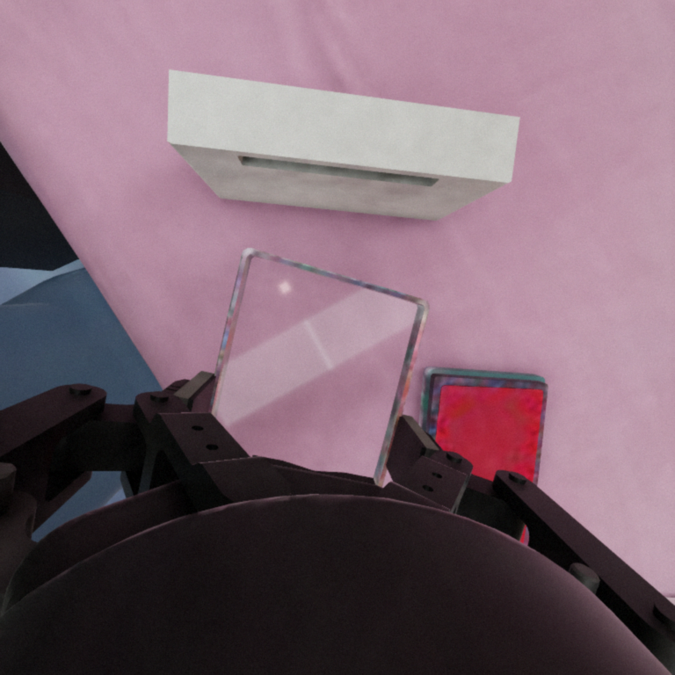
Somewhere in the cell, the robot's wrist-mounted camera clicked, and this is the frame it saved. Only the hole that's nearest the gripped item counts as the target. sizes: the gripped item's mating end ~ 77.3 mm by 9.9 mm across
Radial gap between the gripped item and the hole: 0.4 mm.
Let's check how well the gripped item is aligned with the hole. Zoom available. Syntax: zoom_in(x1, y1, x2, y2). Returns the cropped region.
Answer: zoom_in(180, 20, 600, 440)
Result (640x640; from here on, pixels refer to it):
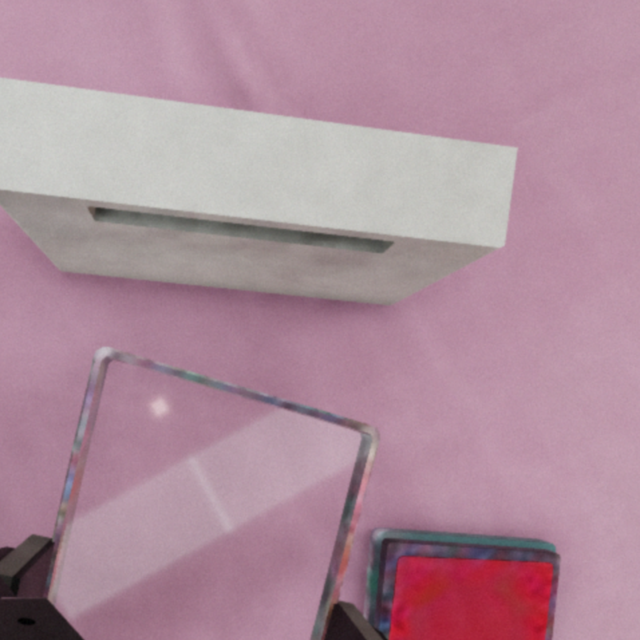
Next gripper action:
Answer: Swing the gripped item's back end 12 degrees to the right, pivoting on its leading end. Move the gripped item 3.3 mm to the left and 3.2 mm away from the viewer. Then push it straight in.
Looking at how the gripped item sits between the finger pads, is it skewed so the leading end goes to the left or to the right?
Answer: Right
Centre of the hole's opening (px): x=243, y=231
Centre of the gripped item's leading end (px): x=244, y=387
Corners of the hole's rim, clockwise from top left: x=87, y=206, x=396, y=241, x=382, y=253, x=94, y=221
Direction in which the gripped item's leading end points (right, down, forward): [0.28, -0.96, -0.10]
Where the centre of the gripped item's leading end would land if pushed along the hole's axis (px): x=256, y=228
